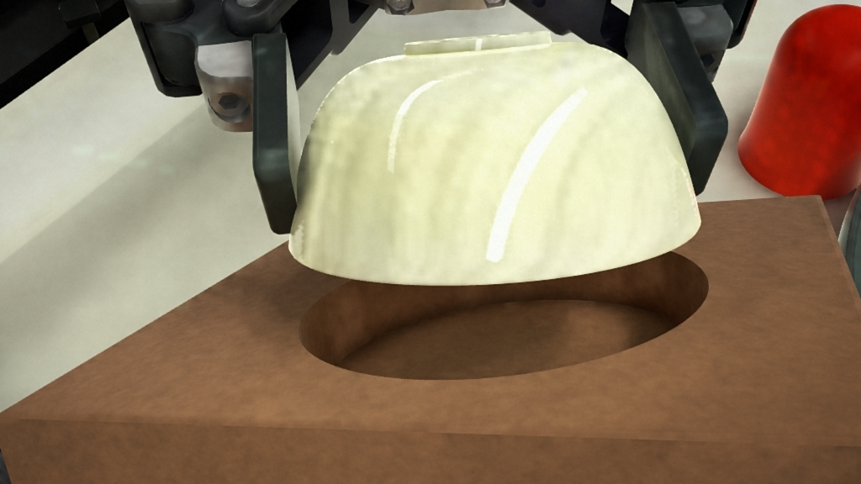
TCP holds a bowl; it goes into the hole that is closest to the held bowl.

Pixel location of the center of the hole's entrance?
(497, 294)

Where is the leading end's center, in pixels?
(490, 227)

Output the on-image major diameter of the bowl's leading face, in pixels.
410

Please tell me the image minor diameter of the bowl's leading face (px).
96

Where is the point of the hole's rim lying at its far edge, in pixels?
(490, 241)

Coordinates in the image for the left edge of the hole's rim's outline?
(300, 320)

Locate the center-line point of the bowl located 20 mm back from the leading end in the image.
(483, 130)

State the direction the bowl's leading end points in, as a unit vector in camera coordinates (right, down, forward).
[0.09, 0.97, 0.25]

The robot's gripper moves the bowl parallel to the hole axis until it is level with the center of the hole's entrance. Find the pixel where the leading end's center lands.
(499, 294)

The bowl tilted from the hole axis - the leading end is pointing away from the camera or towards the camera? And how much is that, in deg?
0.8° towards

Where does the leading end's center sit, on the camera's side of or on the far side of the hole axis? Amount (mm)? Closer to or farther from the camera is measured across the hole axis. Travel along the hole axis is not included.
0.3 mm to the camera's side

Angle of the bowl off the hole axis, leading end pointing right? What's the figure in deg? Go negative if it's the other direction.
-3.5

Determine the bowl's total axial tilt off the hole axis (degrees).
3.6
